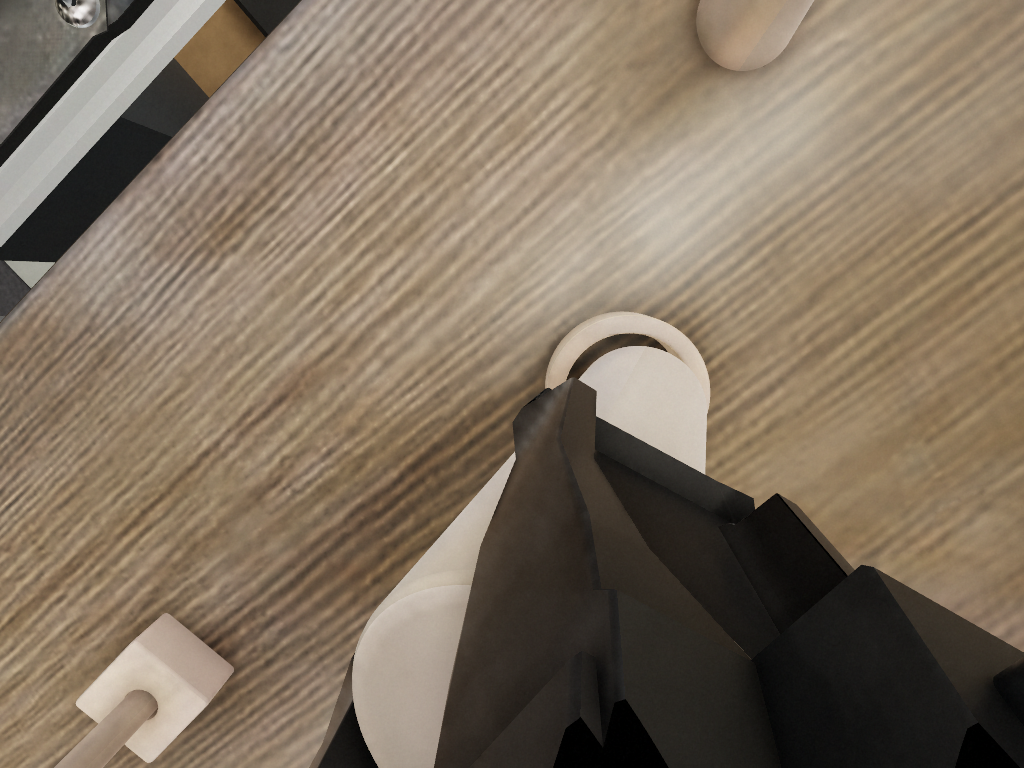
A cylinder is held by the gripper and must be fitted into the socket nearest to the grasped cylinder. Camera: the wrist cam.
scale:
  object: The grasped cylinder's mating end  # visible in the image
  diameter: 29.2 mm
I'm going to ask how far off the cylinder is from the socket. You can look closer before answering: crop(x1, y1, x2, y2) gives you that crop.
crop(540, 270, 760, 490)
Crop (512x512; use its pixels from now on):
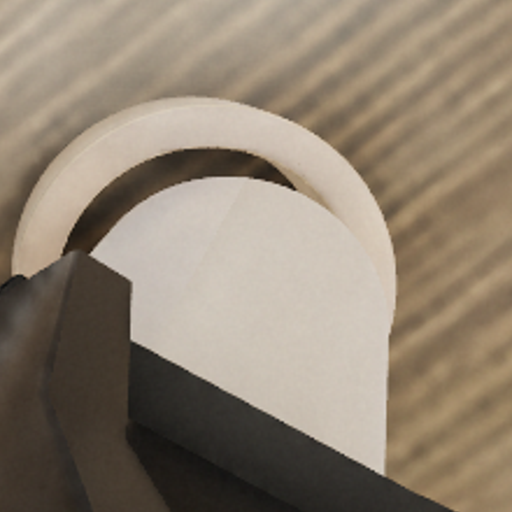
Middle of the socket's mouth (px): (204, 295)
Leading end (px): (229, 323)
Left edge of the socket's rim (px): (54, 294)
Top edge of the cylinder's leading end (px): (234, 175)
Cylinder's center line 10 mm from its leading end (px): (215, 356)
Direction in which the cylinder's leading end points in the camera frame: [0.33, -0.25, 0.91]
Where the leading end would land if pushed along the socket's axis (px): (208, 296)
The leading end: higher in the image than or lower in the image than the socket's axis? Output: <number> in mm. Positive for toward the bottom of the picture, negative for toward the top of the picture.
0
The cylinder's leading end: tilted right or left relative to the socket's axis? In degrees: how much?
Right, 16°
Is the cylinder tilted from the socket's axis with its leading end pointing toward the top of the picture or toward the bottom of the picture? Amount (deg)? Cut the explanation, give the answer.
Up, 5°
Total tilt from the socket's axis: 17°
